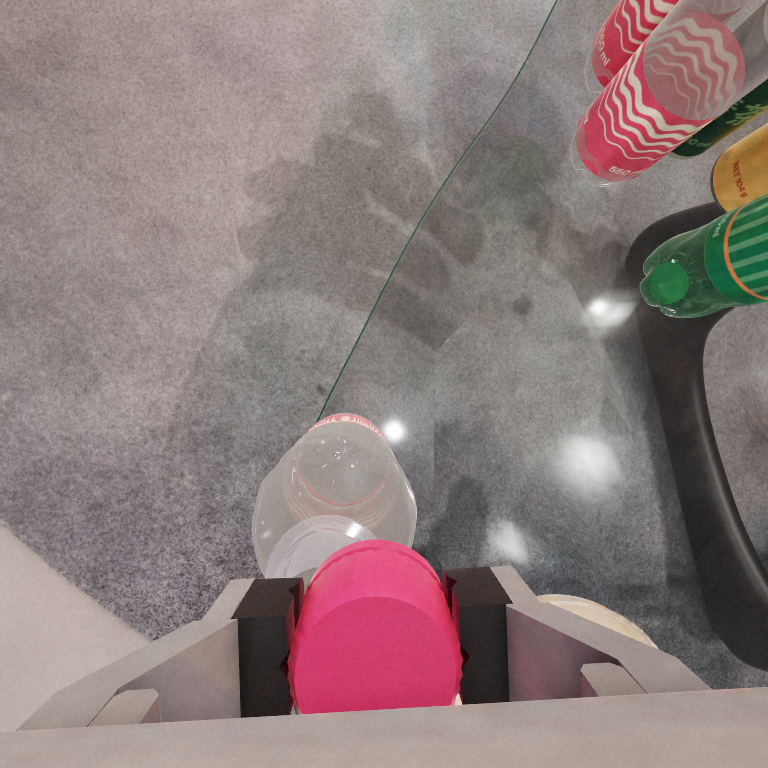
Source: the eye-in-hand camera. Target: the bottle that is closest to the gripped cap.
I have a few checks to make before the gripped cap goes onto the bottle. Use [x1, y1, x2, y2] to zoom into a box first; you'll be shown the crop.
[170, 350, 570, 750]
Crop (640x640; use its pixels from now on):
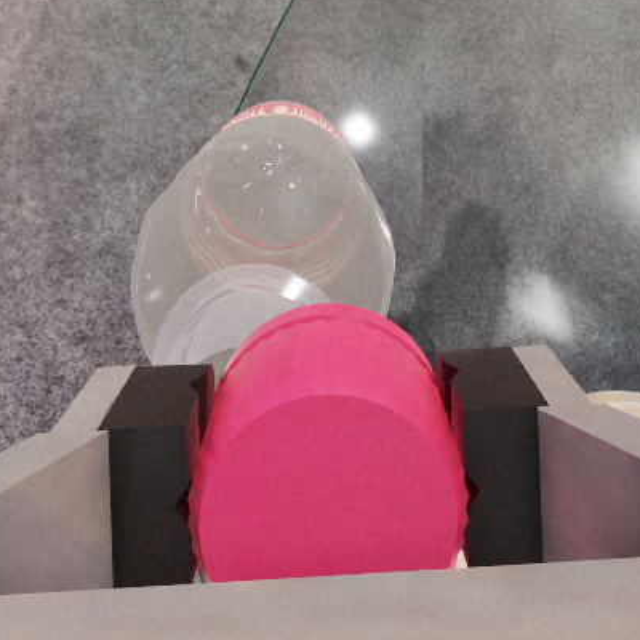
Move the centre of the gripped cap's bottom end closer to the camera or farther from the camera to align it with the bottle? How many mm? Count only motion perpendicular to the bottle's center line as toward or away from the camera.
Farther, 3.2 mm
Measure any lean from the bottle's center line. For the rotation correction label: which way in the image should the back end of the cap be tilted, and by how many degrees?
Right, 2.7°
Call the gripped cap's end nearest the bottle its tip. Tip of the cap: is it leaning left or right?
Right.
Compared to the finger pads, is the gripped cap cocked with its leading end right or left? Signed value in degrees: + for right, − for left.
0.0
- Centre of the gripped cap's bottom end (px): (328, 418)
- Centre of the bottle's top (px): (244, 423)
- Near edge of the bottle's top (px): (246, 332)
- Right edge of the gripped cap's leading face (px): (442, 419)
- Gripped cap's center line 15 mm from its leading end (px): (328, 495)
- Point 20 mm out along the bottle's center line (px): (229, 529)
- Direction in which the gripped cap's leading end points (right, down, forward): [-0.03, 0.00, 1.00]
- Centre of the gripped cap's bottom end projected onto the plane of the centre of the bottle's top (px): (326, 399)
